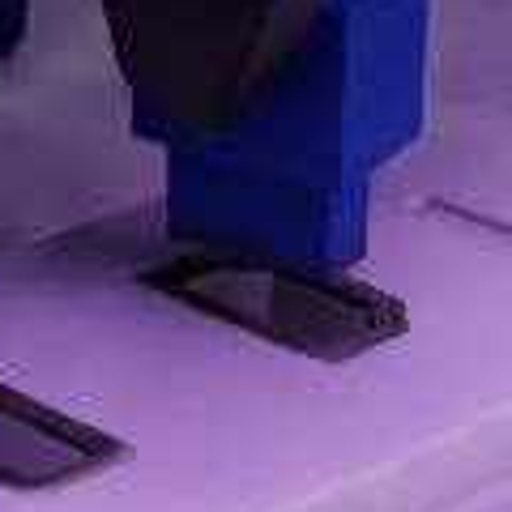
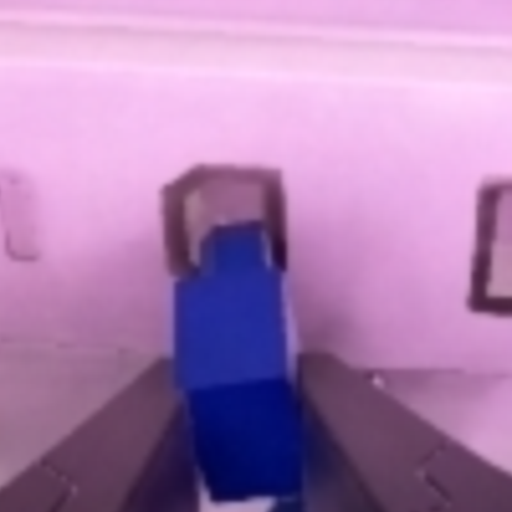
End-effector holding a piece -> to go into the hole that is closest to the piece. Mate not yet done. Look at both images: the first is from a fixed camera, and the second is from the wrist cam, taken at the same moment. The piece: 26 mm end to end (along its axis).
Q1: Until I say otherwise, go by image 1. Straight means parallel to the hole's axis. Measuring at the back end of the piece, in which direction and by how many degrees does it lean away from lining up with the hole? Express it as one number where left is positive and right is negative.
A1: +5°
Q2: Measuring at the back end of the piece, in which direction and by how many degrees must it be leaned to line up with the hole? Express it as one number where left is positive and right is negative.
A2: -5°
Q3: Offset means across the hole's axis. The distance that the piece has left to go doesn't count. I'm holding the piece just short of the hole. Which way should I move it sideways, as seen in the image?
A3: Right.
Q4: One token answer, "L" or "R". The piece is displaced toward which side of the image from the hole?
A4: L
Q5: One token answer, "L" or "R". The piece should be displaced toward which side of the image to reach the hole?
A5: R
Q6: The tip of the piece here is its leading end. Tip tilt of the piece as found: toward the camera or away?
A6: As found, the tip is tilted 7° away from the camera.
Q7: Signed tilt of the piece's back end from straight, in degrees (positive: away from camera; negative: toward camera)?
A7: -7°
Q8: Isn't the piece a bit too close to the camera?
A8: Yes
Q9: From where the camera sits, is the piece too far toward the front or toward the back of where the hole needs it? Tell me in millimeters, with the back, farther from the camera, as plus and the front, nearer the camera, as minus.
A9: -2 mm
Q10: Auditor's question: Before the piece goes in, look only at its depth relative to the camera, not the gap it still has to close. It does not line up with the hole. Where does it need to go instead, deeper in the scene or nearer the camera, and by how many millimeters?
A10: Deeper in the scene, 2 mm
